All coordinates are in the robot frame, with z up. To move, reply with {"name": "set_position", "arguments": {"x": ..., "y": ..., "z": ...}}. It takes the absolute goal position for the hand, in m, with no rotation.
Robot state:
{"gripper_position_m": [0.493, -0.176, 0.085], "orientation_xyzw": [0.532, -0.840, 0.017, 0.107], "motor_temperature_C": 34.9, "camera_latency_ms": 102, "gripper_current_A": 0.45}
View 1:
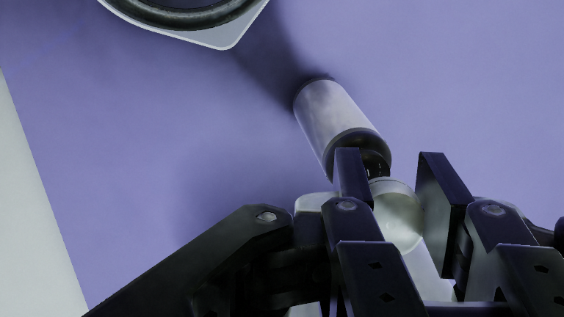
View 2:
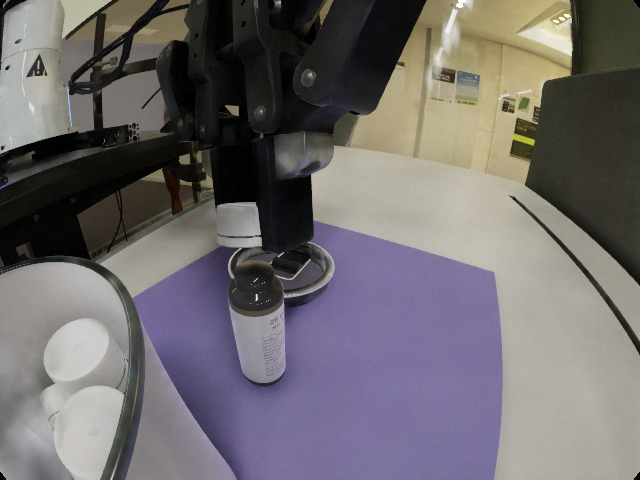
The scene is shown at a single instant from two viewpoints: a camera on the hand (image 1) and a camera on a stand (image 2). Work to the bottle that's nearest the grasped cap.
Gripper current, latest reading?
0.45 A

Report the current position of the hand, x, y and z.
[0.493, -0.176, 0.085]

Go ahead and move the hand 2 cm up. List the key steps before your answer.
Now at [0.493, -0.176, 0.085]
Move by [0.000, 0.000, 0.020]
x: 0.493 + 0.000 = 0.493
y: -0.176 + 0.000 = -0.176
z: 0.085 + 0.020 = 0.105
=> {"name": "set_position", "arguments": {"x": 0.493, "y": -0.176, "z": 0.105}}
